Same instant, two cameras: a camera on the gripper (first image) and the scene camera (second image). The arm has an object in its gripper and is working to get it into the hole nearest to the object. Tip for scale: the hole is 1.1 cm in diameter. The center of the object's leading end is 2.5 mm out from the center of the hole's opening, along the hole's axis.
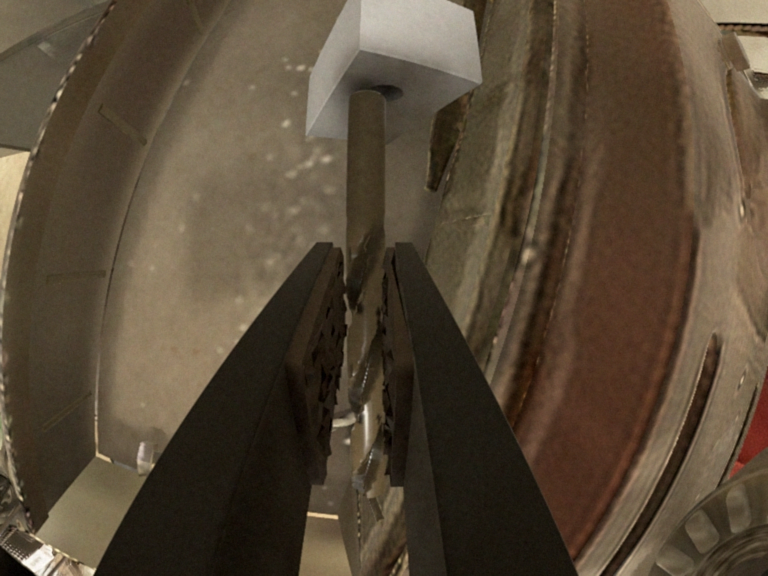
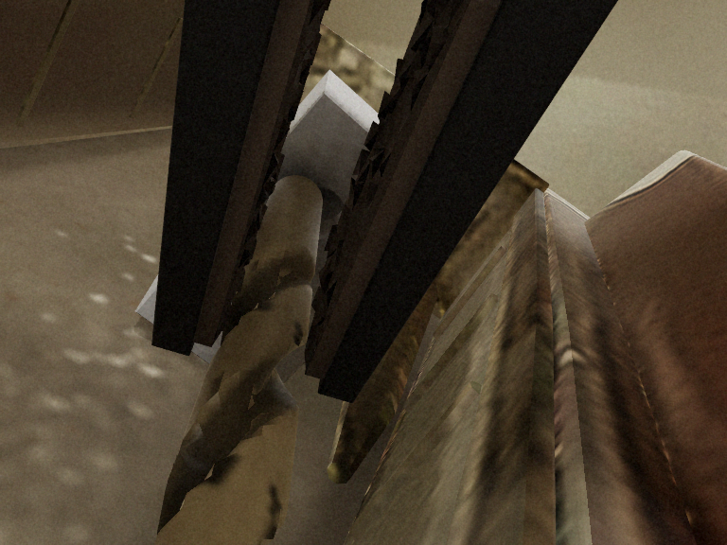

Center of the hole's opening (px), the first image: [384, 93]
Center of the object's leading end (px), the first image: [366, 97]
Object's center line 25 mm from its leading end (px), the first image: [365, 180]
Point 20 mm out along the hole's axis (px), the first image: [384, 156]
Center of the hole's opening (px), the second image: [317, 213]
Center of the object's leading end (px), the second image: [296, 200]
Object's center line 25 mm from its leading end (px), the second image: [285, 245]
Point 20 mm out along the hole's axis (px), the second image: [312, 251]
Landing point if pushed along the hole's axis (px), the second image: [297, 196]
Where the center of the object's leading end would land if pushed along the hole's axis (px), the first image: [367, 90]
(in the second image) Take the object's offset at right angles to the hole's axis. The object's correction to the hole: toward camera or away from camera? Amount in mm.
Away from camera, 2.7 mm.
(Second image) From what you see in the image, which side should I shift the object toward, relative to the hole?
The right
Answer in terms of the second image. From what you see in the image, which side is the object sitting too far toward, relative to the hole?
The left
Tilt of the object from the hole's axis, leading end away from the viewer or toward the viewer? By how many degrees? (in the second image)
1° away
